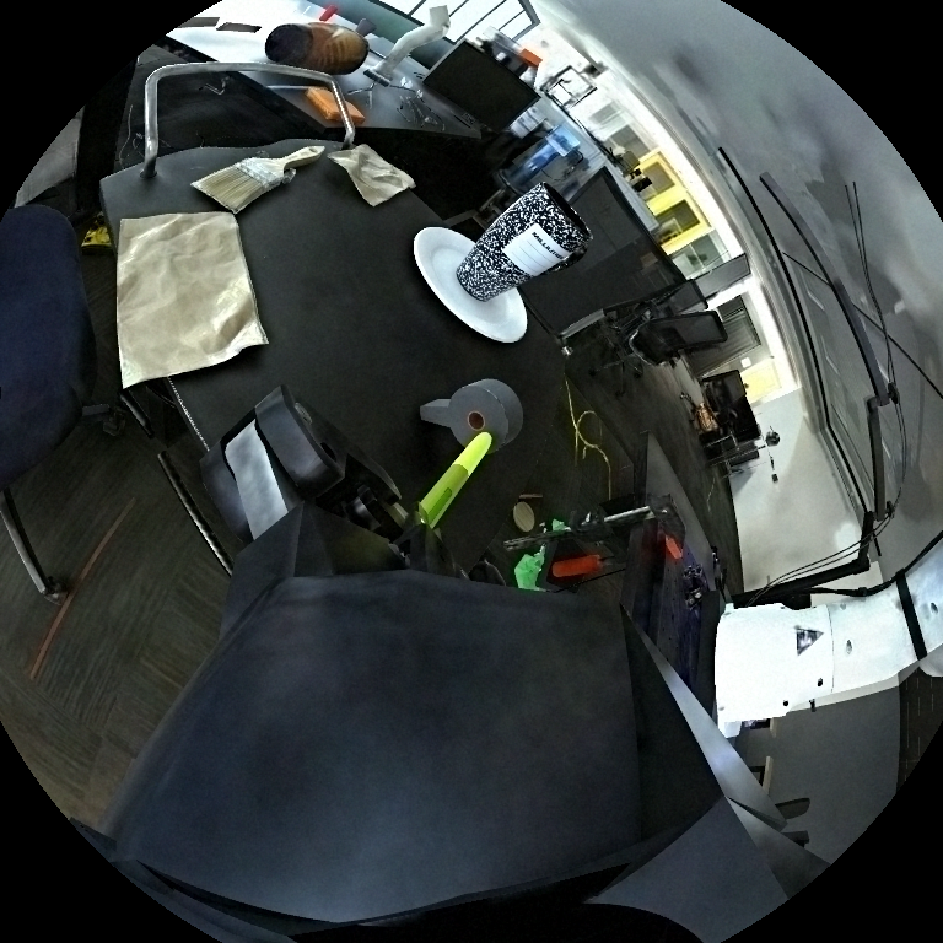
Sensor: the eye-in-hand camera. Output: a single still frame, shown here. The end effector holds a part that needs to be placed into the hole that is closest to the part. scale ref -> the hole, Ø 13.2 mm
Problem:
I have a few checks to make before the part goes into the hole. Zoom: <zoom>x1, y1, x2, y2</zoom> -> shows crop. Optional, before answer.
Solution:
<zoom>410, 370, 540, 500</zoom>
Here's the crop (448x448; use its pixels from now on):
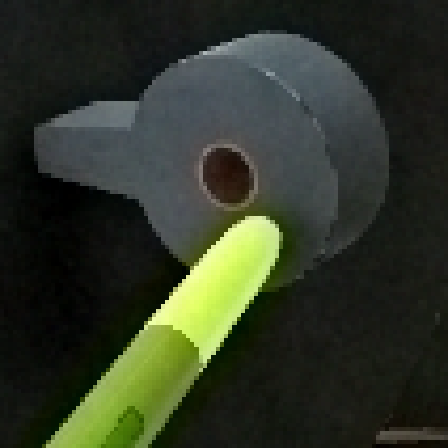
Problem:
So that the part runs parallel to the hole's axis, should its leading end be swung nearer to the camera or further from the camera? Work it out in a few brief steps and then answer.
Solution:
Leading end at x=261, y=234
50 mm back along its center line: x=169, y=353
If it were straight, that would be at x=107, y=328
The difference has a component of 34.8 px nearer to the camera
At about 4.05 px/mm, that's 34.8 / 4.05 = 8.6 mm
Its back end leans asin(8.6 / 50) = 10° that way, so its leading end points further from the camera
Answer: Nearer
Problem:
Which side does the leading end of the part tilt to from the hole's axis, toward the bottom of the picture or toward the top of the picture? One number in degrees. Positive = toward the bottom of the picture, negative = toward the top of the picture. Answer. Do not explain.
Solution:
-10
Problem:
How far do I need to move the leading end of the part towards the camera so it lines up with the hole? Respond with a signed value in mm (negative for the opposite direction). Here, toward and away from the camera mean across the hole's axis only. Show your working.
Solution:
Leading end at x=261, y=234, hole at x=227, y=176
Gap along the axis ≈ 13.4 mm
Pushed straight in, it lands at x=294, y=214
Its miss has a component of 40.4 px nearer to the camera
Scale that way ≈ 3.7 px/mm
Offset = 40.4 / 3.7 = 10.9 mm
Answer: -10.9
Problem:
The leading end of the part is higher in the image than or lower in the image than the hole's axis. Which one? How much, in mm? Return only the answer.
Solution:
Lower, 14.1 mm
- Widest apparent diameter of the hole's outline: 61 px
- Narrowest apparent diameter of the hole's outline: 47 px
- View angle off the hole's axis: 39°
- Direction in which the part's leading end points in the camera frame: [0.35, -0.48, 0.81]
